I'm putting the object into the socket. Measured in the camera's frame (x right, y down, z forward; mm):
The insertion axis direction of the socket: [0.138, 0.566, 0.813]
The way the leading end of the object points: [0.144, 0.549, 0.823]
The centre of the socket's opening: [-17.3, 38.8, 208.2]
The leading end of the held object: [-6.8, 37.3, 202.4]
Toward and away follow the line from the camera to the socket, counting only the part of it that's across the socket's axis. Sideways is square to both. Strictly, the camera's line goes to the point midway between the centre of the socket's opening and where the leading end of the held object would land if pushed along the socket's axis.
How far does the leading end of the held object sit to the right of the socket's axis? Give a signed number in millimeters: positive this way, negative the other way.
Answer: 9.4
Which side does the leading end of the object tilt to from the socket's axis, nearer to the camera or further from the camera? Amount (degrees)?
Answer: 1° further
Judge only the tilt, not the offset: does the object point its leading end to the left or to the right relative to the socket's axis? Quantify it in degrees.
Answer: 1° right
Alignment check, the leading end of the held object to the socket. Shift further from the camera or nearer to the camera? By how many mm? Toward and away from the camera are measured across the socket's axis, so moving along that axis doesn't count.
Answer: 6.4 mm further
